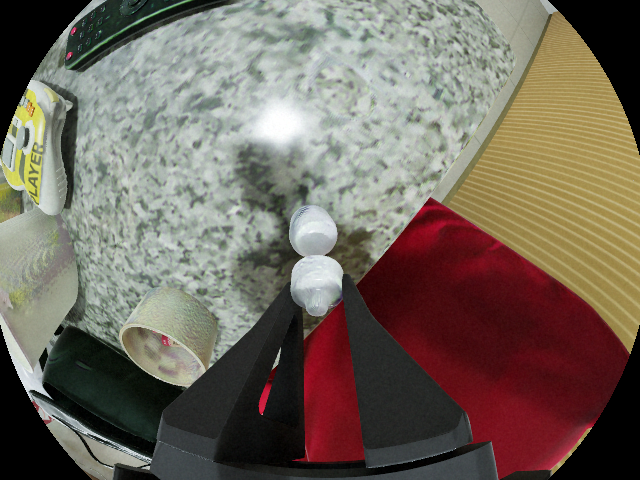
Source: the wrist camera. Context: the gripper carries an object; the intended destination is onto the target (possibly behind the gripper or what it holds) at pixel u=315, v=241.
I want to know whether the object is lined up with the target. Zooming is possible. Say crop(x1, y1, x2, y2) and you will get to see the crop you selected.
crop(260, 200, 380, 320)
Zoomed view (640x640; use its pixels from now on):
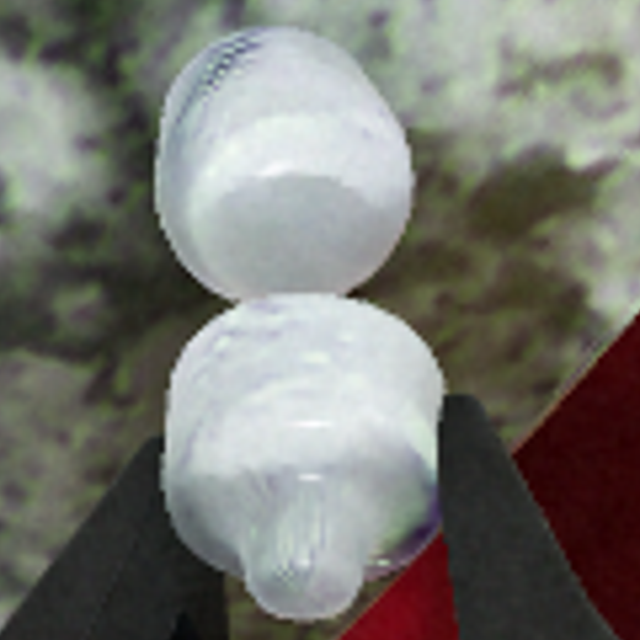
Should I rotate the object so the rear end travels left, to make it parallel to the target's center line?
no
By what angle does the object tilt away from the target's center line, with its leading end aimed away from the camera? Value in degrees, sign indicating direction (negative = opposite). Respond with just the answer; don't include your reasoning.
-10
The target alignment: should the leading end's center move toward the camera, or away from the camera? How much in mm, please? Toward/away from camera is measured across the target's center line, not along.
toward, 0.3 mm
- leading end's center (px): (307, 391)
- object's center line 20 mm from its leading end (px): (303, 584)
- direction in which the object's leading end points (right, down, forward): [0.01, -0.59, 0.81]
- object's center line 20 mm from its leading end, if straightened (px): (340, 543)
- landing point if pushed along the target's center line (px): (273, 229)
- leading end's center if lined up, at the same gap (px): (333, 382)
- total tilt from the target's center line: 14 degrees
